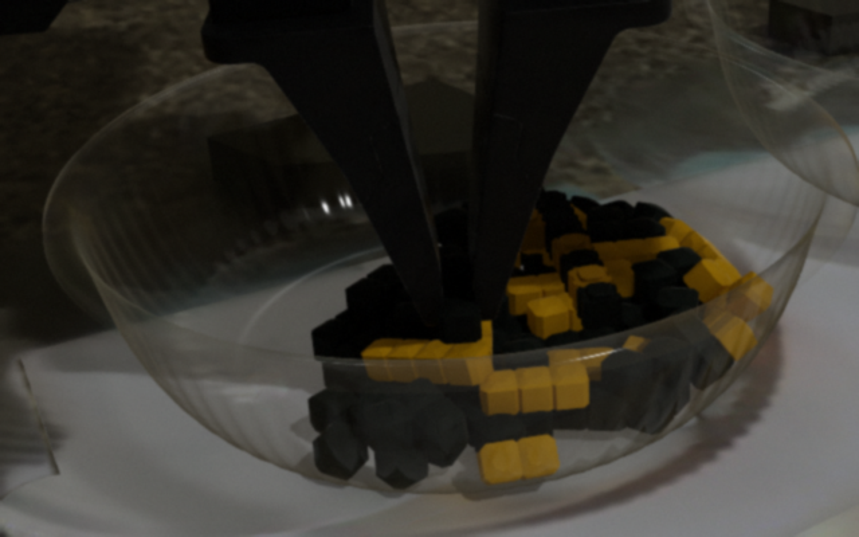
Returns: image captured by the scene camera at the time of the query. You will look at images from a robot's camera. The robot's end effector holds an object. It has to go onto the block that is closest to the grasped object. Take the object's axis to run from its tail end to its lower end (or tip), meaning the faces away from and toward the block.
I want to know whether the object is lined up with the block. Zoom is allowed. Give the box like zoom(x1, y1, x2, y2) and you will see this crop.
zoom(410, 260, 570, 420)
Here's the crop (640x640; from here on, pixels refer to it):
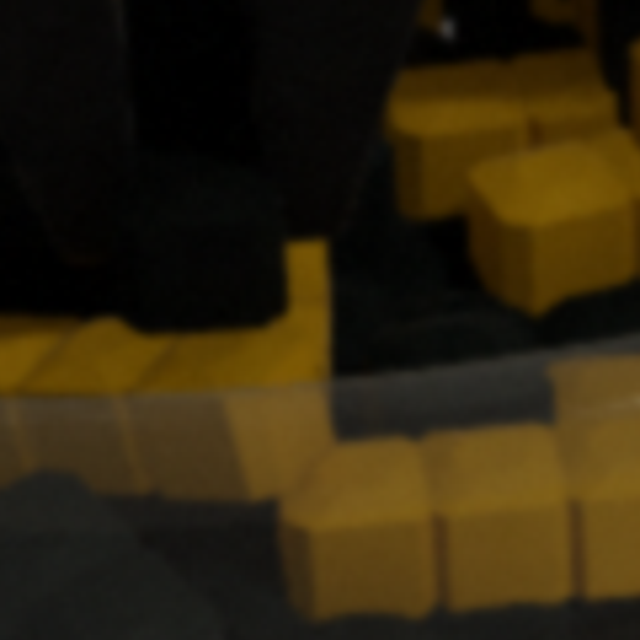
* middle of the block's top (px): (252, 284)
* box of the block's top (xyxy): [178, 211, 325, 361]
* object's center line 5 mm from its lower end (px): (193, 118)
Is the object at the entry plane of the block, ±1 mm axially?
no
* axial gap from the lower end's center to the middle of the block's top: 7.0 mm
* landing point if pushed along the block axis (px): (208, 316)
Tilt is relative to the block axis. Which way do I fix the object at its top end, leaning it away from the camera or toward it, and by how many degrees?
Away from the camera, 4°
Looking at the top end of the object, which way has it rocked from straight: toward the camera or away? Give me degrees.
Toward the camera, 4°
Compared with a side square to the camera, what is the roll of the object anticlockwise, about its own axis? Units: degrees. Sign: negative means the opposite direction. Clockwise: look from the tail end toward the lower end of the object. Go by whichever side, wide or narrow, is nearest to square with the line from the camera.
-1
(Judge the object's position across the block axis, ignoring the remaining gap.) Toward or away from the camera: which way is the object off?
Toward the camera
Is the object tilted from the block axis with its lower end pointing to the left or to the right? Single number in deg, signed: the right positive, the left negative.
1
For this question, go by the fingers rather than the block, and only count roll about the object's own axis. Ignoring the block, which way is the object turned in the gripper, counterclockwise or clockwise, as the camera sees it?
It's turned clockwise in the gripper.
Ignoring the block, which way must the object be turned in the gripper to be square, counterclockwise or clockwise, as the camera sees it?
It must be turned counterclockwise in the gripper.
